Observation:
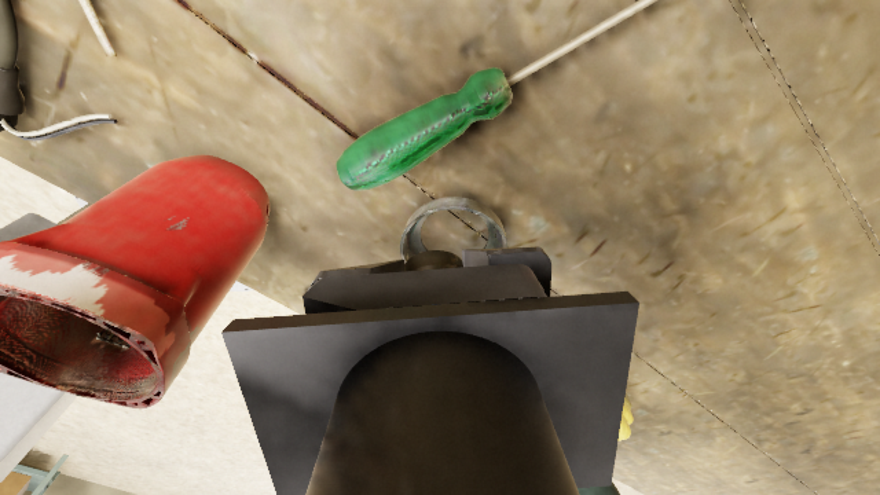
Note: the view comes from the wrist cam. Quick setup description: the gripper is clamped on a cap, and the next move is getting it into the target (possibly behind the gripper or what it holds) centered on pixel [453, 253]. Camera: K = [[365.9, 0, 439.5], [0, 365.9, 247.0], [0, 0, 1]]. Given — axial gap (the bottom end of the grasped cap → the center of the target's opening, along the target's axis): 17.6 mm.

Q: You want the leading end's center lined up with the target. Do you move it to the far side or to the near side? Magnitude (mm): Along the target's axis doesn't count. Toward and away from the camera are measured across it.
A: 4.1 mm to the far side

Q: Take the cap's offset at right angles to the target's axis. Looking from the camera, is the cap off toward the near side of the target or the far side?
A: Near side

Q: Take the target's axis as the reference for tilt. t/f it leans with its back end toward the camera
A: false

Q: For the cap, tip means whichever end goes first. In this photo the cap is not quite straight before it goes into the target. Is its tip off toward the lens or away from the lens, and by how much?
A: Toward the lens, 17°

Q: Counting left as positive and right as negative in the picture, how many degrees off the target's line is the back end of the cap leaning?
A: -7°
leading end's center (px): [433, 266]
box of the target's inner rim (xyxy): [403, 210, 504, 289]
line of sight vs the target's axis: 39 deg
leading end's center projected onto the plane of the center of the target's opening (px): [435, 246]
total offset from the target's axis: 11.3 mm
